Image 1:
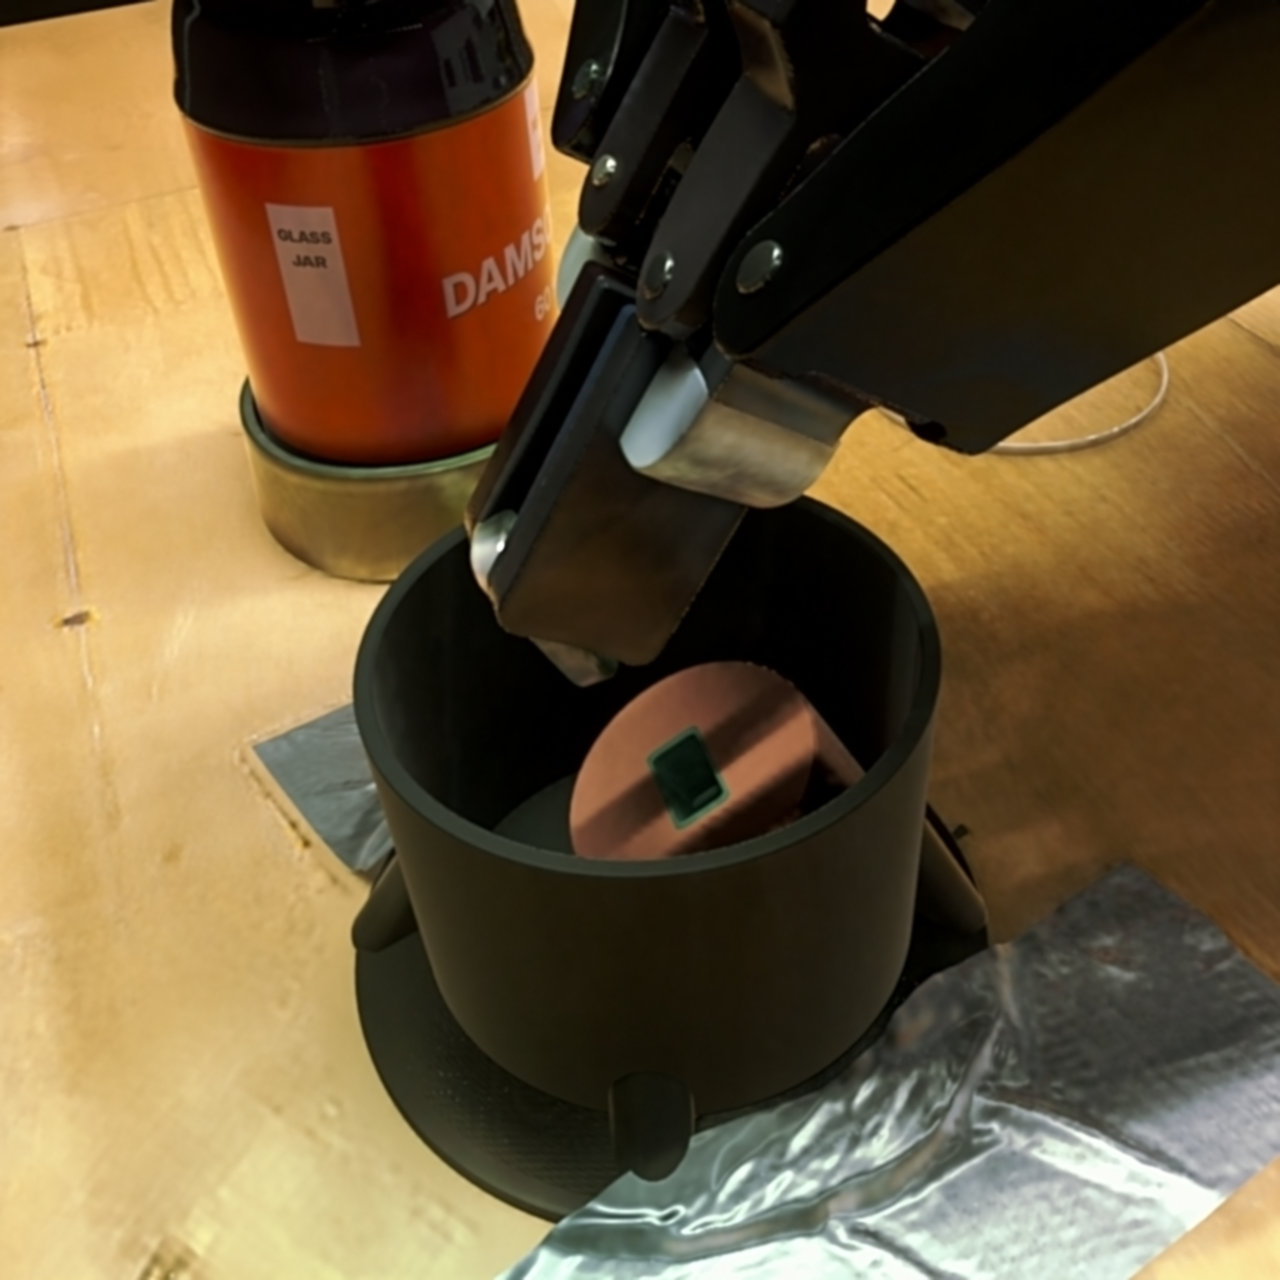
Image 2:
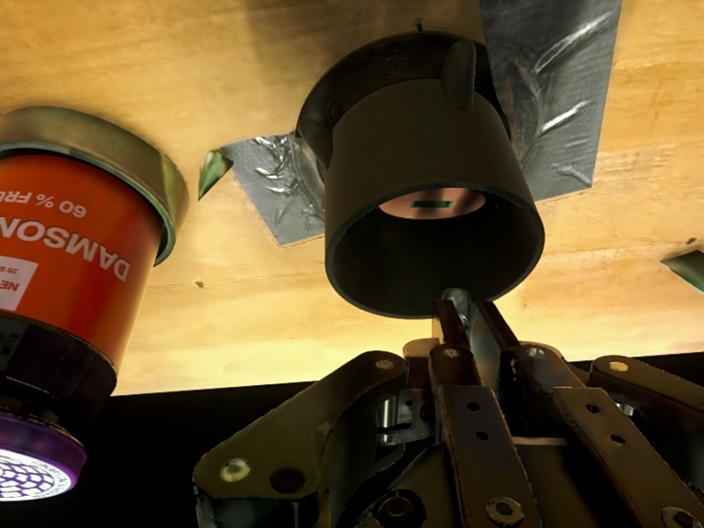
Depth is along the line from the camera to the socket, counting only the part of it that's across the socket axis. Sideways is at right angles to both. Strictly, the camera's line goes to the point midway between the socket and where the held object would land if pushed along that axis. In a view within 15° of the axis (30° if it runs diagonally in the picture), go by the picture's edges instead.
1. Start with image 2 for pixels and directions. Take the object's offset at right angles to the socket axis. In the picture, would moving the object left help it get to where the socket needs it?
Yes

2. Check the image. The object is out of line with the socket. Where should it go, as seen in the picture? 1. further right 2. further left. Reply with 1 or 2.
2

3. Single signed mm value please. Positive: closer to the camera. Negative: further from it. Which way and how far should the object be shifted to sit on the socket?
-3.2

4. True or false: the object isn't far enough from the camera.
True

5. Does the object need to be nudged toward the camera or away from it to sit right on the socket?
Away from it
